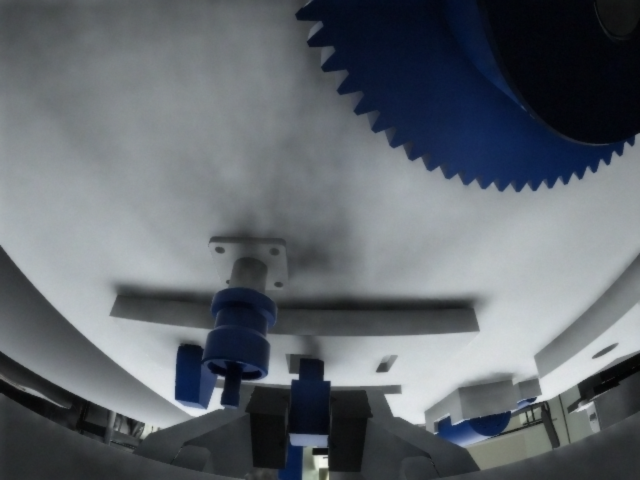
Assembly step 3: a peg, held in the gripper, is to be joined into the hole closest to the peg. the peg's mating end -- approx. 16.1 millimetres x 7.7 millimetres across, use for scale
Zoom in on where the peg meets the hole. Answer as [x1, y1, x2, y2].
[230, 310, 390, 470]
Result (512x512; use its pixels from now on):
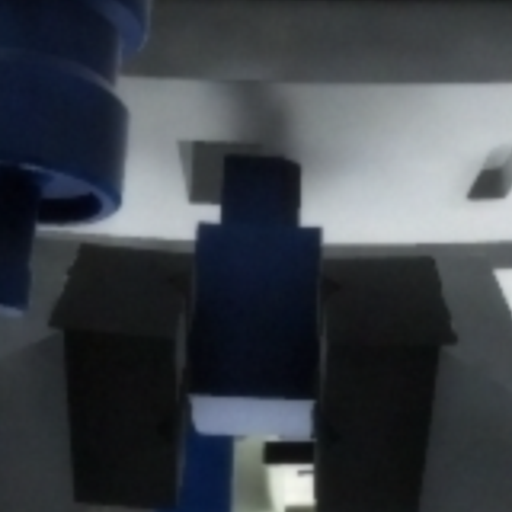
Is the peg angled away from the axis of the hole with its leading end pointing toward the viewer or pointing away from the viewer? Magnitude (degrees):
4 degrees away
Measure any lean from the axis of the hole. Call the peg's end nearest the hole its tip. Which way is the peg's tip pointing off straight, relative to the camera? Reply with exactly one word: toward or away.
away
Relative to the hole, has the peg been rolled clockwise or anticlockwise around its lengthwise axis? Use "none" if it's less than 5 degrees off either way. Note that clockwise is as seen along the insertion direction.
none
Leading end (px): (263, 187)
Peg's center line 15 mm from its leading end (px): (257, 320)
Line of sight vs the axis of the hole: 70 degrees
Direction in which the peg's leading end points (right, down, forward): [0.03, -0.67, 0.74]
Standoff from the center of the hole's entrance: 1.1 mm
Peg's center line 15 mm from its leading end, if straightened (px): (259, 323)
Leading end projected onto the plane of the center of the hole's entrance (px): (263, 178)
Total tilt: 4 degrees
